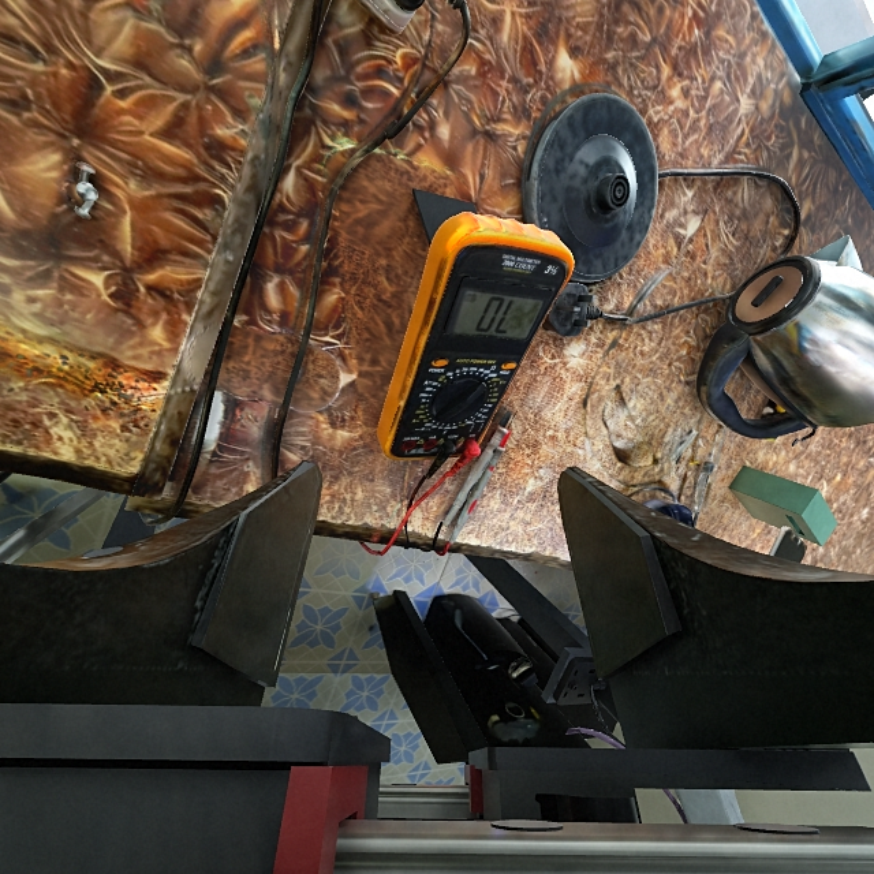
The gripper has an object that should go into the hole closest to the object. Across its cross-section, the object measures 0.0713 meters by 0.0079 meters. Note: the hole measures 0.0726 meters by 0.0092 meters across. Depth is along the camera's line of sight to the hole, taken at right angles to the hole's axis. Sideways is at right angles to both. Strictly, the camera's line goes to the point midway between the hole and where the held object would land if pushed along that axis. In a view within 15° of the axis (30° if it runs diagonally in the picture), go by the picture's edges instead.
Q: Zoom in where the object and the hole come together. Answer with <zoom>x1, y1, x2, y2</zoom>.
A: <zoom>730, 480, 870, 620</zoom>
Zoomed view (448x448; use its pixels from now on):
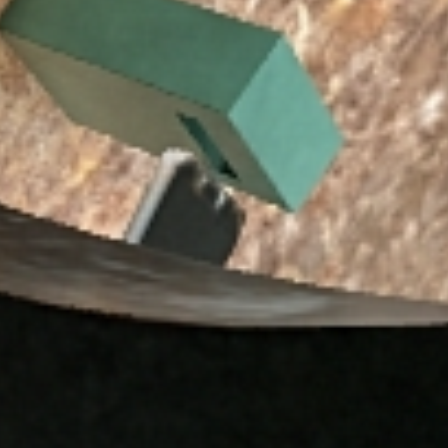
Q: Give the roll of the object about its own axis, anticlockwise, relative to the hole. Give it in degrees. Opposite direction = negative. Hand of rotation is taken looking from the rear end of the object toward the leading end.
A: 6
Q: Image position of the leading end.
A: [209, 178]
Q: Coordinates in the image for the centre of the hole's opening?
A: [208, 147]
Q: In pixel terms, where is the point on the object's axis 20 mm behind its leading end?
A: [189, 219]
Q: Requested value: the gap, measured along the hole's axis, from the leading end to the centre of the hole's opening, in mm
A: 19 mm
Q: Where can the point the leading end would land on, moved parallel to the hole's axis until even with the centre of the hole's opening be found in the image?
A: [233, 143]
